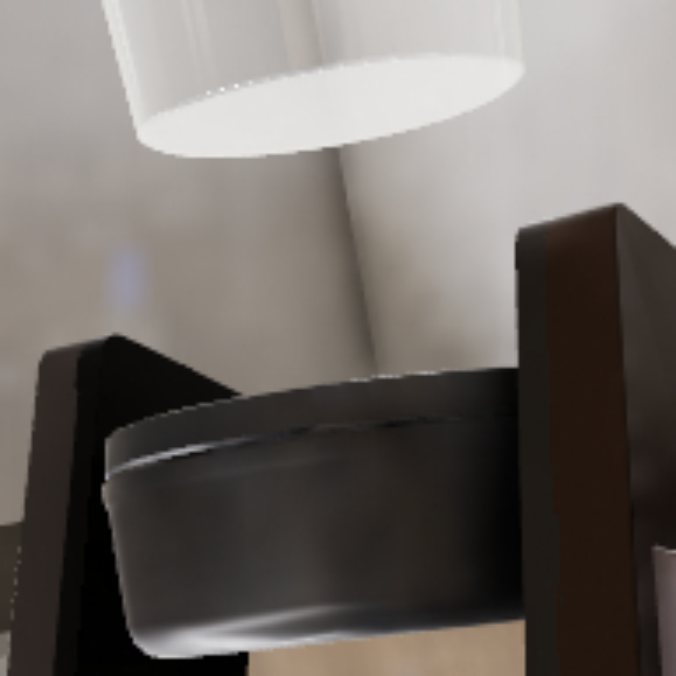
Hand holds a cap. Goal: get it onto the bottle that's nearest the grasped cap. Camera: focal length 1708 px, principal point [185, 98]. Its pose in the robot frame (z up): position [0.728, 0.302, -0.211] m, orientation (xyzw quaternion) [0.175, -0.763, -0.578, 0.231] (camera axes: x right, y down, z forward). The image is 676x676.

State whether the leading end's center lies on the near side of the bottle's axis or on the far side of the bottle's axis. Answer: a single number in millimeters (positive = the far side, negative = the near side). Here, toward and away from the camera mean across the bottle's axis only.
1.6

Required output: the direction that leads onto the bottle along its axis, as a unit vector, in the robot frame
[0.00, 0.00, -1.00]

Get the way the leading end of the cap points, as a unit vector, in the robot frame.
[-0.08, 0.04, -1.00]

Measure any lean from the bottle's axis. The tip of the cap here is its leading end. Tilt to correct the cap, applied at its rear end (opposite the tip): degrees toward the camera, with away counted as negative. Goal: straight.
-5°

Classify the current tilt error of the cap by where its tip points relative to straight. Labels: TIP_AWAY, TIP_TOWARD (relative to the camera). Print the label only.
TIP_AWAY

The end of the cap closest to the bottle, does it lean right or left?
It leans right.

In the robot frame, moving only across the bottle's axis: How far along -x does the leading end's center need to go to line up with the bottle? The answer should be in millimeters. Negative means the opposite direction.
0.3

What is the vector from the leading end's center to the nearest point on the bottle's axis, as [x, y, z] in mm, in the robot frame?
[-0.3, -2.3, 0.0]

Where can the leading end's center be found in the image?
[360, 412]

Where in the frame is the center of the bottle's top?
[331, 114]

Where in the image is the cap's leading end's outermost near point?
[353, 378]

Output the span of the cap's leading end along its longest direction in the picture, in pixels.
522 px

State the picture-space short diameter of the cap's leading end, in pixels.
61 px

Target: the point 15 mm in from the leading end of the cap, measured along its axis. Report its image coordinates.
[387, 615]

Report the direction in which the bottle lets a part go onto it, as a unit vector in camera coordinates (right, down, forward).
[-0.15, -0.96, 0.23]

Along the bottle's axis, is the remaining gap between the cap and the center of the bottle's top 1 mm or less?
no

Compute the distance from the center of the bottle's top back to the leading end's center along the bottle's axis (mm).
23.2 mm

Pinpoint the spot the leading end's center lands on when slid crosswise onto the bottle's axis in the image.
[382, 408]

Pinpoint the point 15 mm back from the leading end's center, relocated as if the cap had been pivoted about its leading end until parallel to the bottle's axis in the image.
[395, 613]

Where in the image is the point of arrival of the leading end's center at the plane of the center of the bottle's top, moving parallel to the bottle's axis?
[310, 122]

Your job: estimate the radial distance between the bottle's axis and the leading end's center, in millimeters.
2.4 mm
